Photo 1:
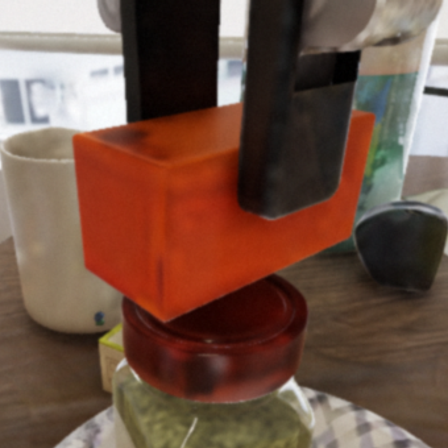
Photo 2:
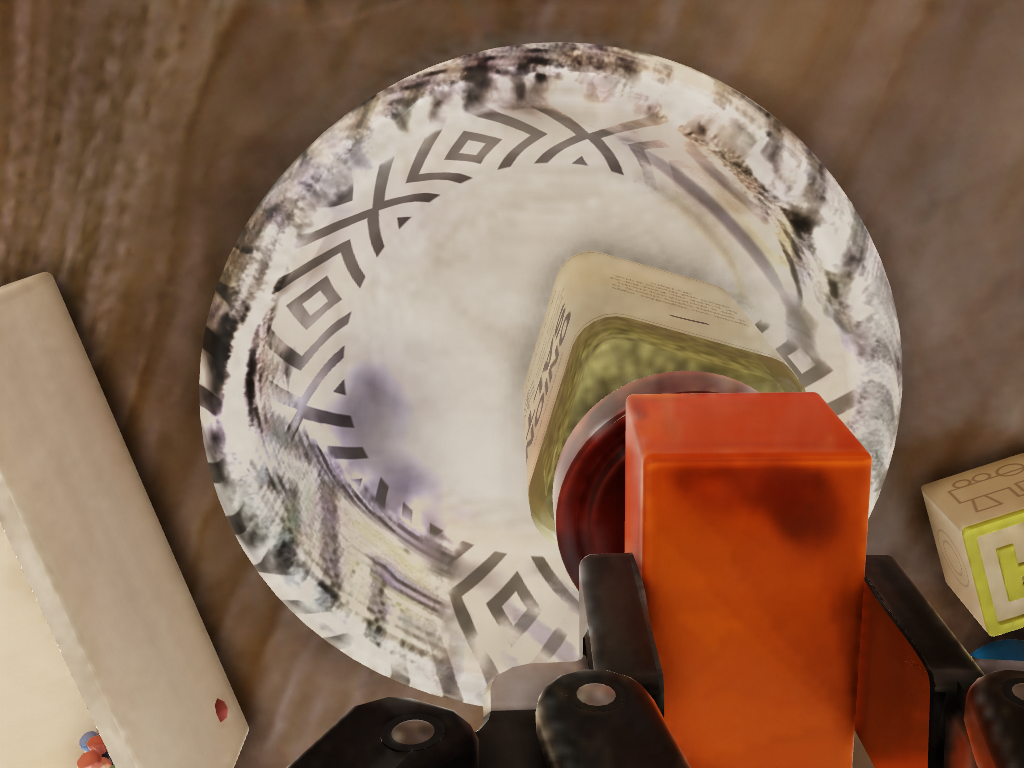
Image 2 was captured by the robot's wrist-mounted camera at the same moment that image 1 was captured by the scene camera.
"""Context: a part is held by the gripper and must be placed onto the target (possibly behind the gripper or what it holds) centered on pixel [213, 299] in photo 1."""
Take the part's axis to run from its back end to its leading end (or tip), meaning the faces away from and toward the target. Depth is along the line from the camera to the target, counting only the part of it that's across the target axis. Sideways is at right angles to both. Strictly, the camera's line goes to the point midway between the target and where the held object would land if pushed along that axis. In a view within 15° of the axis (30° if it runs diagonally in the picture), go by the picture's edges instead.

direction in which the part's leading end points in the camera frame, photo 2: [0.01, -0.27, 0.96]
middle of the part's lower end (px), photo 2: (716, 577)
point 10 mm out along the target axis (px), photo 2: (701, 547)
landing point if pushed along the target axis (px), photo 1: (221, 288)
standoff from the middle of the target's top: 0.009 m
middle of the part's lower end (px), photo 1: (224, 253)
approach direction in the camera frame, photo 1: [0.01, 0.84, 0.54]

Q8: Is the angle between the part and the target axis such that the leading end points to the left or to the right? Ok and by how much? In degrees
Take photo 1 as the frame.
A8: 0°

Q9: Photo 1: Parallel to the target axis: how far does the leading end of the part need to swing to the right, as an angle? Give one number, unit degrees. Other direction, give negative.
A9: 0
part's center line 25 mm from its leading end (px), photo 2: (745, 656)

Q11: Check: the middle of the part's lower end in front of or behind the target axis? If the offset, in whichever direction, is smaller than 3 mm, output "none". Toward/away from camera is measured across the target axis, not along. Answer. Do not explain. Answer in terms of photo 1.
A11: behind

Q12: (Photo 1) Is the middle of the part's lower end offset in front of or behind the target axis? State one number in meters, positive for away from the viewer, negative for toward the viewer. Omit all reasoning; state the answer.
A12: 0.006
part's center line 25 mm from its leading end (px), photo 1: (231, 143)
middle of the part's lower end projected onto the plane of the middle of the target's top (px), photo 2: (707, 552)
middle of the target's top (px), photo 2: (691, 522)
